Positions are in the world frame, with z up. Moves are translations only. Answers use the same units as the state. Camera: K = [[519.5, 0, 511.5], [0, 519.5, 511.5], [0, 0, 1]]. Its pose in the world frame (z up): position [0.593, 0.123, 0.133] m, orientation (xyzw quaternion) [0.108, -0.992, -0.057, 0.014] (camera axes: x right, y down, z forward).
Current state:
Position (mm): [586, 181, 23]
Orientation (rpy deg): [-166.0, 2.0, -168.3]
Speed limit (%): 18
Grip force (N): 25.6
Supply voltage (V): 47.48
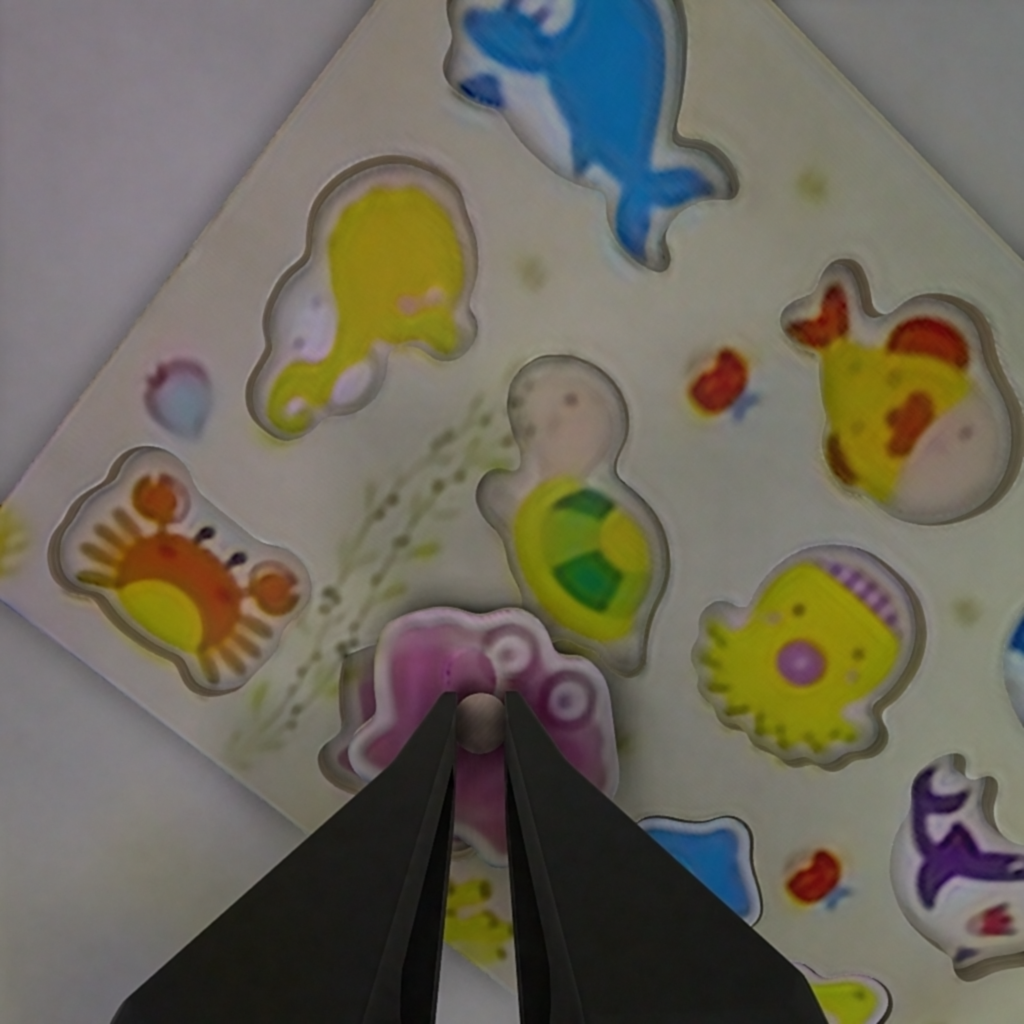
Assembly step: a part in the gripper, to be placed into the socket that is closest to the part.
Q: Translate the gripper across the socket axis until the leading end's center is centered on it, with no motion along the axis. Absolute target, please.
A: [595, 195, 23]

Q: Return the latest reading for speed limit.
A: 18%
